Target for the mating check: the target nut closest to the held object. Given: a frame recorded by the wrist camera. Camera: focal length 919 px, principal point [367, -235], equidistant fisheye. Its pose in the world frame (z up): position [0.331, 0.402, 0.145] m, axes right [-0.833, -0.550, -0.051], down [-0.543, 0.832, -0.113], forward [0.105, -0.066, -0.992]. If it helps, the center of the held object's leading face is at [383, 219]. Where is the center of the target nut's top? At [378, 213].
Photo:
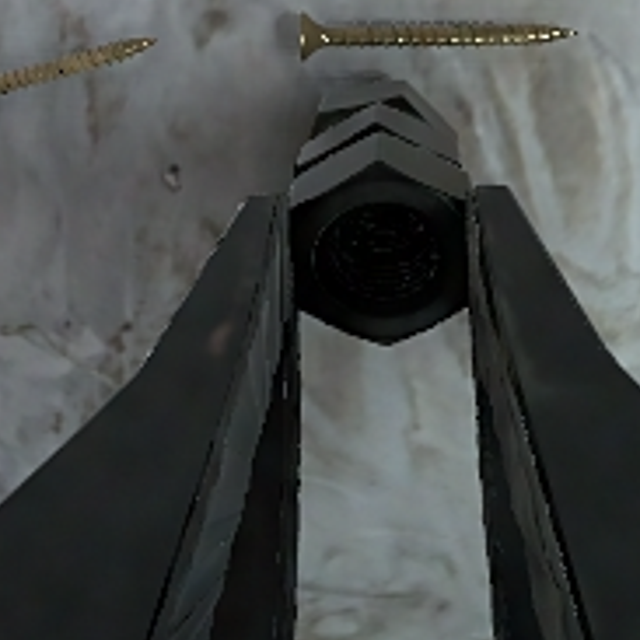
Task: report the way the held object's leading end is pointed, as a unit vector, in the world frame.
[0.04, -0.03, -1.00]
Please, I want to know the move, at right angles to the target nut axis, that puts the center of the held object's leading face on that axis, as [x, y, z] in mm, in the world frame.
[0.5, 0.6, 0.0]
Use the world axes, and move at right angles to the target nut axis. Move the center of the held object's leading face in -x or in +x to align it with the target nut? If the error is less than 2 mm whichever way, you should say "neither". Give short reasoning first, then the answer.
Move right ≈ -0.7 mm, along [-0.88, -0.47, 0.00]
Move away from the camera ≈ 0.3 mm, along [-0.47, 0.88, 0.00]
x: -0.7 × -0.88 + 0.3 × -0.47 = 0.5 mm
Answer: neither
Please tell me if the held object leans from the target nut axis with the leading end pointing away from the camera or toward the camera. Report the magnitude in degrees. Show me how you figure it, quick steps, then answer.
If it were straight, the held object would be seen about 22° from end-on
It's seen about 24° from end-on
Its back end leans 24 - 22 = 2° away from the camera, so its leading end points toward the camera
Answer: toward, 2 degrees
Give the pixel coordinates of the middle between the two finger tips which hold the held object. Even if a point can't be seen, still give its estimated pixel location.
[382, 232]
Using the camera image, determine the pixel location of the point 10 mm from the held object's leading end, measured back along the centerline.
[382, 254]
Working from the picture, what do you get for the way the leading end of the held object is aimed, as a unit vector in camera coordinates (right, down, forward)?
[0.03, 0.07, 1.00]
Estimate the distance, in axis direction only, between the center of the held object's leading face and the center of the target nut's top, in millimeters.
2.5 mm
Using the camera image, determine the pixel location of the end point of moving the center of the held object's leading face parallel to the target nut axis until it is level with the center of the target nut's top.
[384, 211]
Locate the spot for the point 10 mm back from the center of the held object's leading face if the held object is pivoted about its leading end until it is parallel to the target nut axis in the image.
[380, 251]
